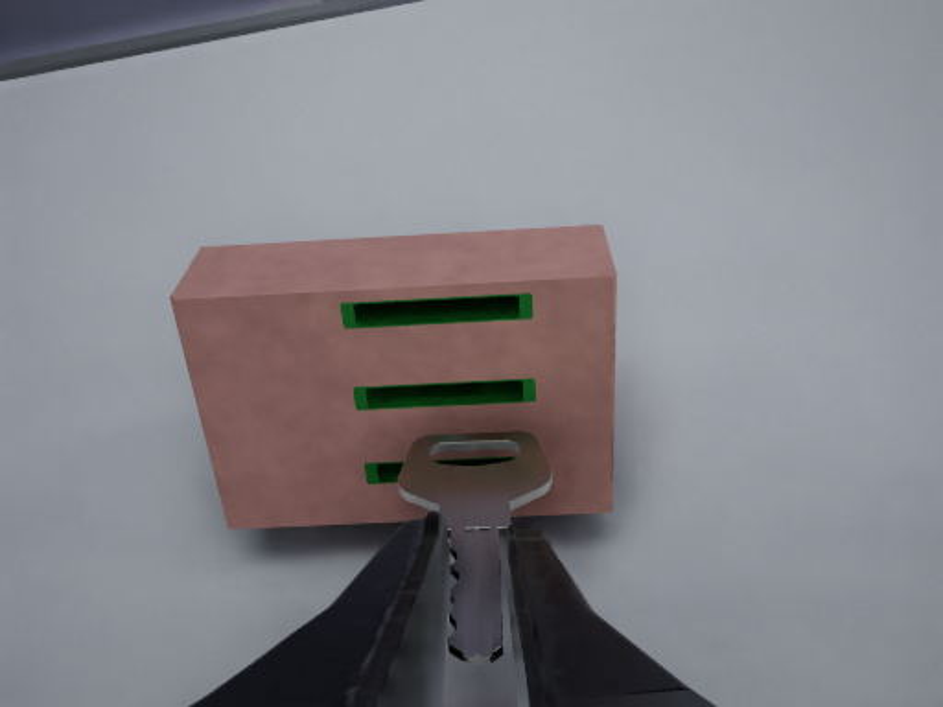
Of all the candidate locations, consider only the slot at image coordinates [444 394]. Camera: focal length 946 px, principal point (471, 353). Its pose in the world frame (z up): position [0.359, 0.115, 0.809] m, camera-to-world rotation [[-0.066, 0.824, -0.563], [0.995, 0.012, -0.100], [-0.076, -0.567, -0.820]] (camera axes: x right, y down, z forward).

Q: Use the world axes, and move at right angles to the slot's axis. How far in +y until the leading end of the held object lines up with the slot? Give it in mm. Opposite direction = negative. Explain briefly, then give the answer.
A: Move right ≈ -5.5 mm, along [-0.05, 0.99, -0.10]
Move away from the camera ≈ -5.4 mm, along [0.43, -0.07, -0.90]
y: -5.5 × 0.99 + -5.4 × -0.07 = -5.1 mm
Answer: -5.1
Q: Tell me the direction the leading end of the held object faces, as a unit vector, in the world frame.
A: [-0.90, -0.09, -0.42]
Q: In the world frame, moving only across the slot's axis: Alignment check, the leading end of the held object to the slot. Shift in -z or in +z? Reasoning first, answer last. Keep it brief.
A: Move right ≈ -5.5 mm, along [-0.05, 0.99, -0.10]
Move away from the camera ≈ -5.4 mm, along [0.43, -0.07, -0.90]
z: -5.5 × -0.1 + -5.4 × -0.9 = 5.4 mm
Answer: +z
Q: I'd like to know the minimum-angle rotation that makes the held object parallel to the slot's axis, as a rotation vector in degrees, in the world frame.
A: [0, 0, 0]
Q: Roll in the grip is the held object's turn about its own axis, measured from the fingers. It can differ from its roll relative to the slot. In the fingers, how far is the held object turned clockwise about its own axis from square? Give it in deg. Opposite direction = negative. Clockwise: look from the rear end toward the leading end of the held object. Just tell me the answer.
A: 0
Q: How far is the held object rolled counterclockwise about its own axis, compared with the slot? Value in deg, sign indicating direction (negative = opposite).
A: -1
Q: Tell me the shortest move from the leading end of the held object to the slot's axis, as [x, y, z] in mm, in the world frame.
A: [-2.0, -5.1, 5.4]
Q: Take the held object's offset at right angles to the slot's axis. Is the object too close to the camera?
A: No.
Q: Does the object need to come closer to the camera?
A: Yes.
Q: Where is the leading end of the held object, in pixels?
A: (474, 436)
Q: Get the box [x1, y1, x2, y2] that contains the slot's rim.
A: [365, 380, 523, 408]
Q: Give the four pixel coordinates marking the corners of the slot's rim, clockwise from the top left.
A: (365, 388), (522, 380), (523, 400), (368, 408)
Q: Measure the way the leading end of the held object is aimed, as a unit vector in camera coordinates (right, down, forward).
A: [0.00, -0.50, 0.86]
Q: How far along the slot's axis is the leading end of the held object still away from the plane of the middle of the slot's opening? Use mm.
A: 5.0 mm
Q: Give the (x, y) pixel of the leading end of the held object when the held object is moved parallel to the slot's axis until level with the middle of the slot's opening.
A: (474, 420)
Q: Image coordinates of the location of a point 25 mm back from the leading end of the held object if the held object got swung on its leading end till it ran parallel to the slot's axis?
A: (474, 532)
